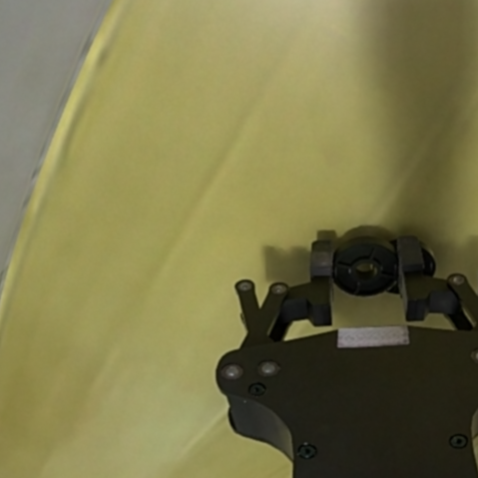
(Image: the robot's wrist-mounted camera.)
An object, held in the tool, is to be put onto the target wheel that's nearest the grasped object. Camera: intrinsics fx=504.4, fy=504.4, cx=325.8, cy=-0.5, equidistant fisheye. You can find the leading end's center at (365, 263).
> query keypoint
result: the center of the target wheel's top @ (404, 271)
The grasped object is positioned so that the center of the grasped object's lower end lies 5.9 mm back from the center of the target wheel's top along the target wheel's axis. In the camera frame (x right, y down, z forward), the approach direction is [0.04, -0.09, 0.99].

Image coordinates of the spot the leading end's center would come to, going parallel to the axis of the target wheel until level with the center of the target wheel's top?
(364, 255)

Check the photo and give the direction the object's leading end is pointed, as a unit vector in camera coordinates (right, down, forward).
[0.02, -0.09, 1.00]

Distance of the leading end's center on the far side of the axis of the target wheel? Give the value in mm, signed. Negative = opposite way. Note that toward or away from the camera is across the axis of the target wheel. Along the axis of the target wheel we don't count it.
-11.0

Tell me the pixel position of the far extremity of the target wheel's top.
(406, 295)

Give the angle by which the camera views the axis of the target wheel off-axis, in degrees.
36.7 degrees

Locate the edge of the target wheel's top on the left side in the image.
(371, 275)

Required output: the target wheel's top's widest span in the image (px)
65 px

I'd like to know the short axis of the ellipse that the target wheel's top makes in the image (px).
49 px

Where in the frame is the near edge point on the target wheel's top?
(401, 245)

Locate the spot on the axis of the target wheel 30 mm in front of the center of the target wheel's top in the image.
(411, 317)
